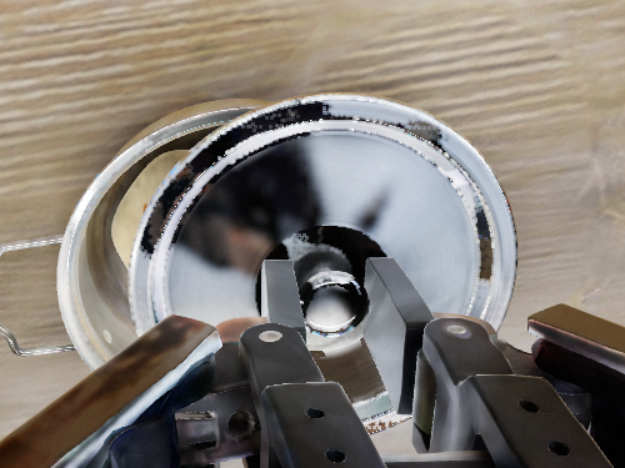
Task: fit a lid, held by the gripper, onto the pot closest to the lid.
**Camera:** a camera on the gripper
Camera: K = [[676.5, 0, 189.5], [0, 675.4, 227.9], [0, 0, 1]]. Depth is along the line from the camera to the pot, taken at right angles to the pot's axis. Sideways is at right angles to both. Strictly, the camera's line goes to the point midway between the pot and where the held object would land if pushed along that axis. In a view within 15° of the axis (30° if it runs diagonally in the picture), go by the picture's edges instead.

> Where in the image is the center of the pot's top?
[244, 286]
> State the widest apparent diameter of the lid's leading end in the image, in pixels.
332
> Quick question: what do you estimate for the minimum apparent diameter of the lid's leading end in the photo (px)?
288
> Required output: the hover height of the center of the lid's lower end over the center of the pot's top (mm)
6.1
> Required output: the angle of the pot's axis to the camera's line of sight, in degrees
33
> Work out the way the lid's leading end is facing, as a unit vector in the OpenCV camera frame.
[-0.03, -0.37, 0.93]
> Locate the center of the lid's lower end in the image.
[320, 282]
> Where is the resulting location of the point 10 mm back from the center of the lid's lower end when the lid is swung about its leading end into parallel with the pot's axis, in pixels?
[330, 303]
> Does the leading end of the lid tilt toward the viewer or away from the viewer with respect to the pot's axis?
away
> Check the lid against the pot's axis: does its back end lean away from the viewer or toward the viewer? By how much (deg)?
5 deg toward
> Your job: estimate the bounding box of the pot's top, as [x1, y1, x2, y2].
[55, 108, 427, 426]
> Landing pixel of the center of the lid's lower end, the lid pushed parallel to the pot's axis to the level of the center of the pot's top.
[315, 270]
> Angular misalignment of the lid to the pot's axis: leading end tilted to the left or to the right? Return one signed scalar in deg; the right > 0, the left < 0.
0
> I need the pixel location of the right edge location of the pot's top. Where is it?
[424, 223]
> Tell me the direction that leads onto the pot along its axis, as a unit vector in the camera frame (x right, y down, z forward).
[-0.07, -0.45, 0.89]
